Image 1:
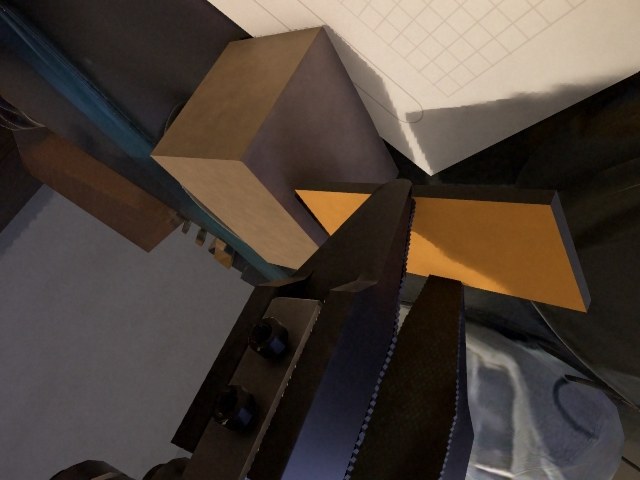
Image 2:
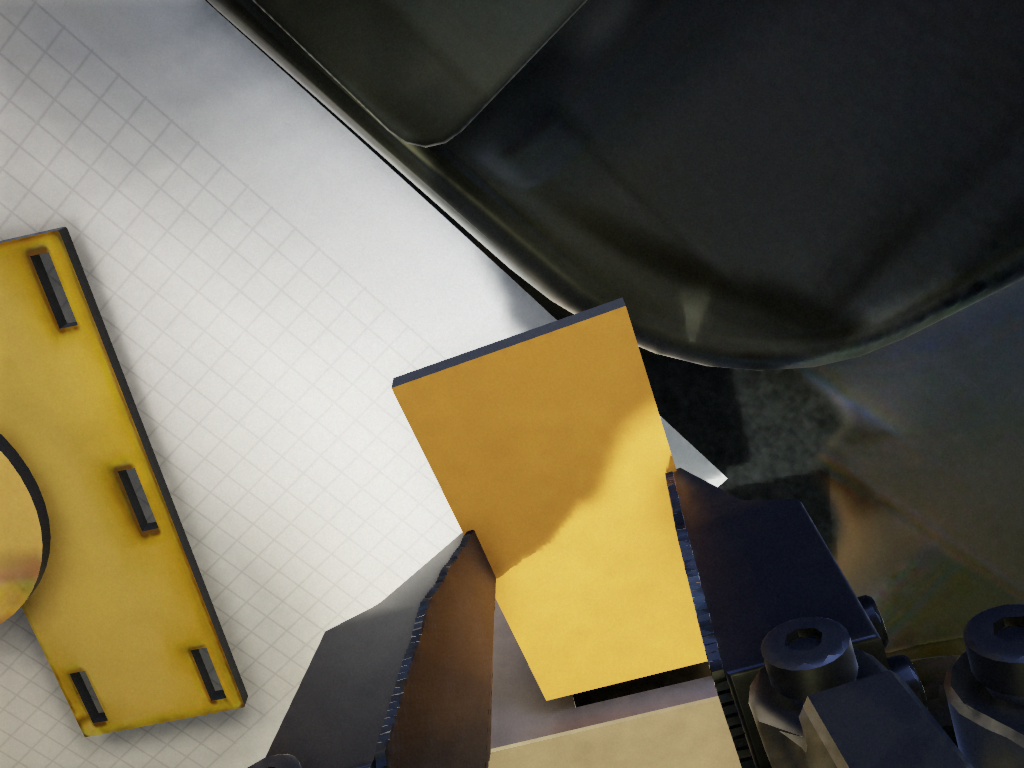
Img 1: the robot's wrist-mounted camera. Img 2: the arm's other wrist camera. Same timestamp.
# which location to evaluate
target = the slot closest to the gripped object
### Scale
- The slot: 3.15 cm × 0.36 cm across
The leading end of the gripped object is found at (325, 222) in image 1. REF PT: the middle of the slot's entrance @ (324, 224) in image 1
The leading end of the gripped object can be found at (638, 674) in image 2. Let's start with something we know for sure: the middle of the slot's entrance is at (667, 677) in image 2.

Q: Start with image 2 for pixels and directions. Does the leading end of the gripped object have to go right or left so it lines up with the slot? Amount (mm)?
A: 4.5 mm right
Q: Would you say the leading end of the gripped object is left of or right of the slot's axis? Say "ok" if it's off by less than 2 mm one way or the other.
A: Left
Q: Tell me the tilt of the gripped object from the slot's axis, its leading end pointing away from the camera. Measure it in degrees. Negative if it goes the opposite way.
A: 4.3
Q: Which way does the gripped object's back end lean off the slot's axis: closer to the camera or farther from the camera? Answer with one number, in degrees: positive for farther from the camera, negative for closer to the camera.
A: -4.3
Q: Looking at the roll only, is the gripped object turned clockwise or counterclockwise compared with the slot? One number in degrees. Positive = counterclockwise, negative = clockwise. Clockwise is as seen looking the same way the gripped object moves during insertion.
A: -3.8
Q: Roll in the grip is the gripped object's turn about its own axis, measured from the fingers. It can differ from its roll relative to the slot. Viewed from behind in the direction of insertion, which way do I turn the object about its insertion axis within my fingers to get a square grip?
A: Clockwise
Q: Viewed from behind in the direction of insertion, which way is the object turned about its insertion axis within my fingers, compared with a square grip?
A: Anticlockwise
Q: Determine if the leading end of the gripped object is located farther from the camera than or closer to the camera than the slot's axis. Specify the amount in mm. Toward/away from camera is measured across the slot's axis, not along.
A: 2.4 mm closer
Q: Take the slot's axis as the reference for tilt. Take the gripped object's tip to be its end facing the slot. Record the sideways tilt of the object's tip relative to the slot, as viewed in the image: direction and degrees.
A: Right, 6.9°
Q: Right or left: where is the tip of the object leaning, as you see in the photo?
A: right
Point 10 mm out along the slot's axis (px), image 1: (354, 228)
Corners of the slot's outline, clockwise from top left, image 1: (300, 185), (350, 247), (345, 257), (294, 196)
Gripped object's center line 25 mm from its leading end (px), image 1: (401, 234)
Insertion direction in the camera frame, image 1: [-0.79, -0.15, 0.60]
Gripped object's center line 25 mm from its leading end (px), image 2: (592, 555)
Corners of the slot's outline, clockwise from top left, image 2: (572, 692), (758, 648), (766, 662), (575, 707)
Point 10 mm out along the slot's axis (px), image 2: (658, 628)
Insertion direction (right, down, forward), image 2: [0.22, 0.90, 0.37]
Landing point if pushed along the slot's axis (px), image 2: (642, 692)
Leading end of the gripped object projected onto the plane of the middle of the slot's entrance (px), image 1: (314, 220)
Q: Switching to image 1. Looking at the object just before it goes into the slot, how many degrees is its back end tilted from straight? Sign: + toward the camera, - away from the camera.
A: +8.1°
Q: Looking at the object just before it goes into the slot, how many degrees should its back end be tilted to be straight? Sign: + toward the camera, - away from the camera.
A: -8.1°
